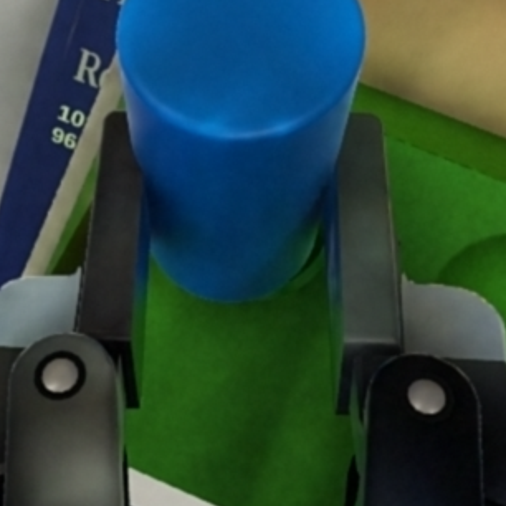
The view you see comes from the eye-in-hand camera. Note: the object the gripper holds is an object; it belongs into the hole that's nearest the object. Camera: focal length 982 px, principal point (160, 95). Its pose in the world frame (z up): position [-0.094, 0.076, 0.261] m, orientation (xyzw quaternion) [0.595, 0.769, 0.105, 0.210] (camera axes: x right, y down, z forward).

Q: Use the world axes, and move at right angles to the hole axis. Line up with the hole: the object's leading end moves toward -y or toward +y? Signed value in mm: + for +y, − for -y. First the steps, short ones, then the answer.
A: Move to the right ≈ 4.1 mm, along [-0.24, 0.96, -0.13]
Move toward the bottom of the picture ≈ -0.5 mm, along [0.84, 0.27, 0.46]
y: 4.1 × 0.96 + -0.5 × 0.27 = 3.8 mm
Answer: +3.8
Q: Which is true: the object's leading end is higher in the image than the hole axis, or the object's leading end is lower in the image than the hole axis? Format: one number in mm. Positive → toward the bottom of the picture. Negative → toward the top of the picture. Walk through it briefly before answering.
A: Leading end at (230, 219), hole at (253, 214)
Gap along the axis ≈ 6.8 mm
Pushed straight in, it lands at (230, 216)
Its miss has a component of 2.6 px toward the bottom of the picture
Scale that way ≈ 5.72 px/mm
Offset = 2.6 / 5.72 = 0.5 mm
Answer: +0.5
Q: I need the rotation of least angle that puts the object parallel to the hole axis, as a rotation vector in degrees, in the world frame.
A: [-5, 26, -3]
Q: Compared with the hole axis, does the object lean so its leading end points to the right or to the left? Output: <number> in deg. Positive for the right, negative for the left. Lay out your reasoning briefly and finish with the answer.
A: Leading end at (230, 219)
50 mm back along its center line: (236, 65)
If it were straight, that would be at (228, 247)
The difference has a component of 9.2 px to the right
At about 8.26 px/mm, that's 9.2 / 8.26 = 1.1 mm
Its back end leans asin(1.1 / 50) = 1° that way, so its leading end points to the left
Answer: -1
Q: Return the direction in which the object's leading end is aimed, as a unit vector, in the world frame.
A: [0.81, 0.10, -0.58]
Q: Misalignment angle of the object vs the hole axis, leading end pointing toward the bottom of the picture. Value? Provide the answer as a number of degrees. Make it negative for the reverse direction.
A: +26
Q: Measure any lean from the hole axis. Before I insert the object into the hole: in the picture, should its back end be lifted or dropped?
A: Dropped
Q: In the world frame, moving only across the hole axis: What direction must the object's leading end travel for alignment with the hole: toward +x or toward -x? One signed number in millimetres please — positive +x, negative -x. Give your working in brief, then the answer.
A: Move to the right ≈ 4.1 mm, along [-0.24, 0.96, -0.13]
Move toward the bottom of the picture ≈ -0.5 mm, along [0.84, 0.27, 0.46]
x: 4.1 × -0.24 + -0.5 × 0.84 = -1.4 mm
Answer: -1.4
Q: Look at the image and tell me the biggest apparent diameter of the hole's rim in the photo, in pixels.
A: 173 px
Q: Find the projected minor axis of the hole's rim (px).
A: 169 px
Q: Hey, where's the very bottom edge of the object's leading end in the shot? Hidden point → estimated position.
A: (231, 304)
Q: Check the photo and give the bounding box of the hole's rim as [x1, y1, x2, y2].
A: [169, 128, 339, 301]
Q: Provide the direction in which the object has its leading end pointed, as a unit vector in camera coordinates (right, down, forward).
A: [0.05, 0.49, 0.87]
